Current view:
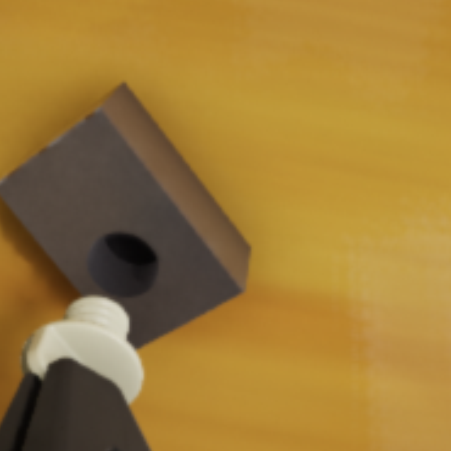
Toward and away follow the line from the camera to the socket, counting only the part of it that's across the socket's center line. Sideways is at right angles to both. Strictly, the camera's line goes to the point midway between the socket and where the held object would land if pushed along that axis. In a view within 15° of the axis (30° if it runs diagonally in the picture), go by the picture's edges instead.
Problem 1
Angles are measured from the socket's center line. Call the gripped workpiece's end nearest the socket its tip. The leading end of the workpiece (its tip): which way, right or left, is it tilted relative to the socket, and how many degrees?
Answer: Left, 5°

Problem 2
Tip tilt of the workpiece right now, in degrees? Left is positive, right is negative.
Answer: +5°

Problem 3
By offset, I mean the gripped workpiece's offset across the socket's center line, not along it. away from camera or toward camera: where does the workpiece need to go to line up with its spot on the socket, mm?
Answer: toward camera, 1.8 mm
